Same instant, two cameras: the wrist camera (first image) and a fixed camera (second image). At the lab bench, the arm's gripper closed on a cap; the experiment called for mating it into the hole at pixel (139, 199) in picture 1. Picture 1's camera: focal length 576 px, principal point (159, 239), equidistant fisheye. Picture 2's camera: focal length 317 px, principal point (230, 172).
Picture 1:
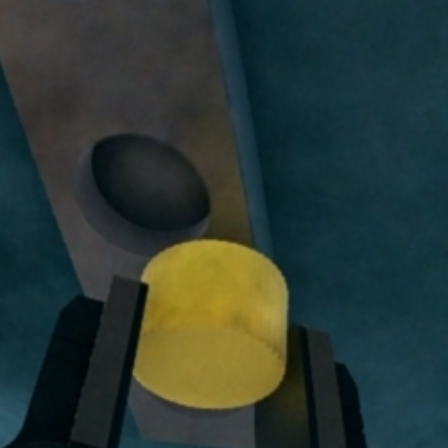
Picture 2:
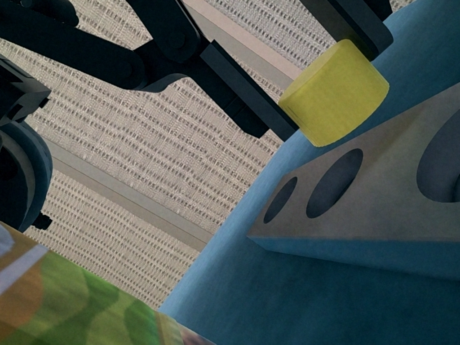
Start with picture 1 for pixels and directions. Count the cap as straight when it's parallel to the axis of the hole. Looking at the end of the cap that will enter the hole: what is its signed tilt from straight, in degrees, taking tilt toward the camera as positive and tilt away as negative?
5°
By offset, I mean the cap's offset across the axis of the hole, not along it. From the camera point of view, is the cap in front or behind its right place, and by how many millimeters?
Behind, 3.9 mm
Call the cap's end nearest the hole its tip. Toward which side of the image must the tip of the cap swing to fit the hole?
Right
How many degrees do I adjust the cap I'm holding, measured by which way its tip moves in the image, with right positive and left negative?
11°
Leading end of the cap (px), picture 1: (214, 291)
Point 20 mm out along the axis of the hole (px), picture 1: (105, 254)
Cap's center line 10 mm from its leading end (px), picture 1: (209, 330)
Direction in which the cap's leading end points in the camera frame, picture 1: [0.15, -0.70, 0.70]
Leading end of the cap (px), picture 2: (348, 115)
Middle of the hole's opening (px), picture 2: (332, 183)
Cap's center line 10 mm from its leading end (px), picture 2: (329, 93)
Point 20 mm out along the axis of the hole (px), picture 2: (288, 152)
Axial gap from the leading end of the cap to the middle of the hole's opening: 12.1 mm
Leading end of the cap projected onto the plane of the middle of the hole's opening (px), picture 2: (377, 135)
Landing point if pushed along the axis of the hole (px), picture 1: (226, 255)
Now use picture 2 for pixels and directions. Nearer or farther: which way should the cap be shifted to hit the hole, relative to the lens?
Farther
